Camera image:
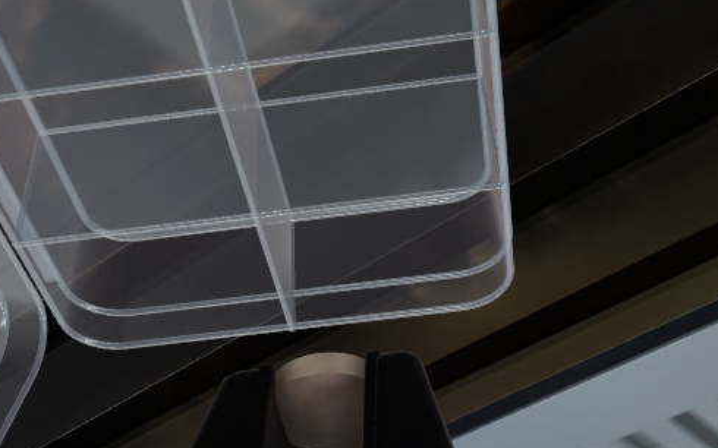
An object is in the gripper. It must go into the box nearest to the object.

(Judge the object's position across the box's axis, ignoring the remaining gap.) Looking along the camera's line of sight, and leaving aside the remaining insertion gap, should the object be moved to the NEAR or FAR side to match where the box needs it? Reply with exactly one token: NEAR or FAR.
NEAR
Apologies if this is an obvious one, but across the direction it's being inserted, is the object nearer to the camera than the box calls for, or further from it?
further
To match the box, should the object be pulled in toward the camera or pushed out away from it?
Pulled in
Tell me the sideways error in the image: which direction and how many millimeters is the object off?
Left, 5.1 mm
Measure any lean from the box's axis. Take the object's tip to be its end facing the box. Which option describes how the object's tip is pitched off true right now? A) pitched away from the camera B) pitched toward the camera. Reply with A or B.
A
